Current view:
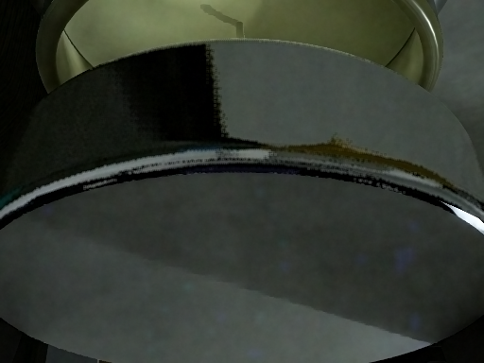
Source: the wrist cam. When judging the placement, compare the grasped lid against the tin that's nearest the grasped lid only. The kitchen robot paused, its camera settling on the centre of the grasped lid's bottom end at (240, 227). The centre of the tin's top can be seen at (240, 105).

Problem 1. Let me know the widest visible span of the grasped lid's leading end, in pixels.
473 px
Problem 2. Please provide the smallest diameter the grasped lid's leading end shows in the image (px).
268 px
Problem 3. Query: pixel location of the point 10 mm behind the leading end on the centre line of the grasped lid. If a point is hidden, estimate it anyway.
(240, 291)
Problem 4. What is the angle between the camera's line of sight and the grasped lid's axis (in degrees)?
59 deg
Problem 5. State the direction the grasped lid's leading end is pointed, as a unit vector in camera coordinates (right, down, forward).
[0.00, -0.80, 0.61]
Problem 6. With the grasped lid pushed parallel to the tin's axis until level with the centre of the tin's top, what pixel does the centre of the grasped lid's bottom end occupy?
(239, 108)
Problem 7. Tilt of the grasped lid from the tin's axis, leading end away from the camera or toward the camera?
Away
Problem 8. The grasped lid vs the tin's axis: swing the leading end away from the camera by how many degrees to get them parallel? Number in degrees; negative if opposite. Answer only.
-16
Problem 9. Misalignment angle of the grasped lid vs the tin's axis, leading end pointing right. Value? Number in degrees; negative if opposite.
0
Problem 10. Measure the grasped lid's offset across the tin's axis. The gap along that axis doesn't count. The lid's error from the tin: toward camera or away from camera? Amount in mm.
Away from camera, 0.9 mm.
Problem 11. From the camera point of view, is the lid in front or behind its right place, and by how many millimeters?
Behind, 0.9 mm
